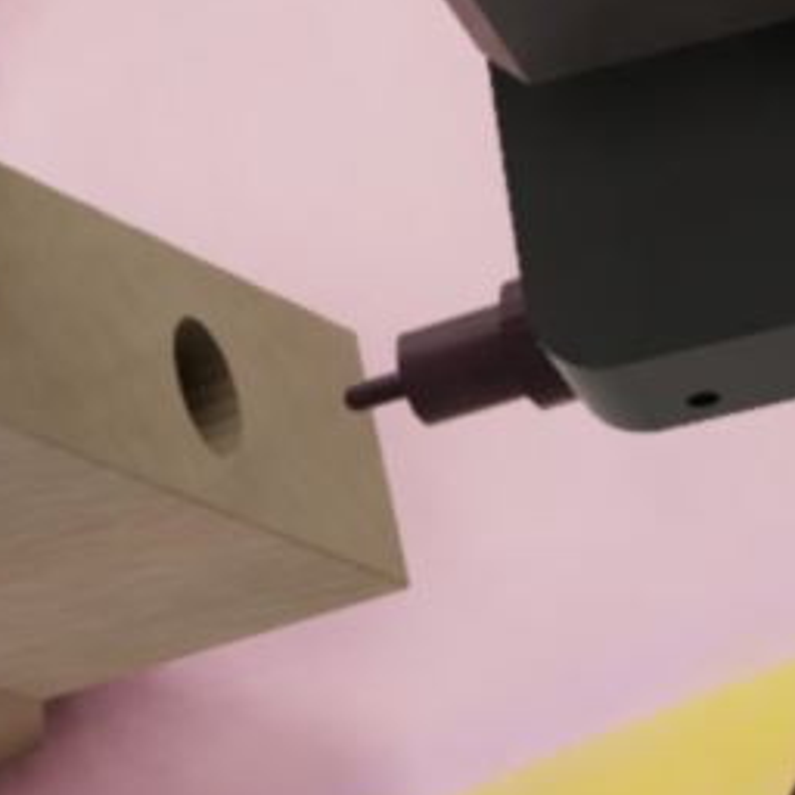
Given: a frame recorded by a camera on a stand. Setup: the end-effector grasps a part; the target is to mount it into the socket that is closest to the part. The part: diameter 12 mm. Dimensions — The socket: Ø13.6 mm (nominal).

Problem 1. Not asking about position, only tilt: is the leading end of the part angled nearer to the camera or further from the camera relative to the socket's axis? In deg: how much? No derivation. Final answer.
0°
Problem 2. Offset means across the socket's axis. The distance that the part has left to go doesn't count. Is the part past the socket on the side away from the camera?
Yes
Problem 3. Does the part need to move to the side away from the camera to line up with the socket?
No
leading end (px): [344, 401]
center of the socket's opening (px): [208, 389]
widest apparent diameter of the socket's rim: 153 px
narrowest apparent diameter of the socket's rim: 53 px
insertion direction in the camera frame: [-0.88, 0.30, 0.36]
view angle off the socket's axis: 70°
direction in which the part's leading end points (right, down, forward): [-0.88, 0.29, 0.36]
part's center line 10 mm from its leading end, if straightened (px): [445, 369]
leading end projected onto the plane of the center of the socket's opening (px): [239, 435]
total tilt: 1°
